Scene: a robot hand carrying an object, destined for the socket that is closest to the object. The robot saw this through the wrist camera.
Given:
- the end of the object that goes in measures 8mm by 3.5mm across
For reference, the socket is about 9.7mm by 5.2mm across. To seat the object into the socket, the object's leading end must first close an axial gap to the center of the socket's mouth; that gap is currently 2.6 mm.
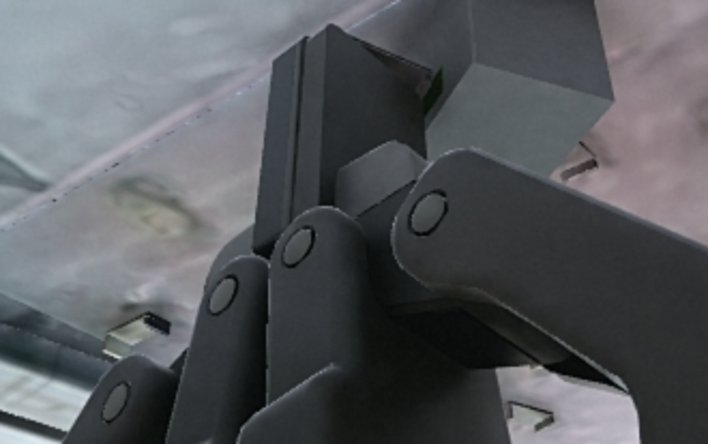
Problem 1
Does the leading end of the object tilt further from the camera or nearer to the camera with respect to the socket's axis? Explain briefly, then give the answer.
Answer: If it were straight, the object would be seen about 71° from end-on
It's seen about 77° from end-on
Its rear end leans 77 - 71 = 6° further from the camera, so its leading end points nearer to the camera
Final answer: nearer

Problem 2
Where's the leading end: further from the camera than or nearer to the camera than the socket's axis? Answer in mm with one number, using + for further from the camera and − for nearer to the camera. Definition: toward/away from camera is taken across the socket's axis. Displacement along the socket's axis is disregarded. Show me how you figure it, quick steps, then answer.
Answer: Leading end at (422, 94), socket at (429, 97)
Gap along the axis ≈ 2.6 mm
Pushed straight in, it lands at (437, 98)
Its miss has a component of 7.3 px nearer to the camera
Scale that way ≈ 2.07 px/mm
Offset = 7.3 / 2.07 = 3.5 mm
Final answer: -3.5

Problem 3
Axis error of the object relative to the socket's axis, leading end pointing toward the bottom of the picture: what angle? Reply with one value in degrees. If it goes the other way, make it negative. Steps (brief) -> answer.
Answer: Leading end at (422, 94)
10 mm back along its center line: (364, 69)
If it were straight, that would be at (362, 78)
The difference has a component of 9.0 px toward the top of the picture
At about 6.46 px/mm, that's 9.0 / 6.46 = 1.4 mm
Its rear end leans asin(1.4 / 10) = 8° that way, so its leading end points toward the bottom of the picture
Final answer: 8

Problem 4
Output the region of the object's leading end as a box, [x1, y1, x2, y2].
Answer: [410, 69, 433, 118]

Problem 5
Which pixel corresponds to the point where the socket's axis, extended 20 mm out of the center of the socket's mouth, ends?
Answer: (312, 66)

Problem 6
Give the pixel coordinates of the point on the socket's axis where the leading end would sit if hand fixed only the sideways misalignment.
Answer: (415, 93)

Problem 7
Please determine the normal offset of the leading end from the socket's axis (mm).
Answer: 3.5
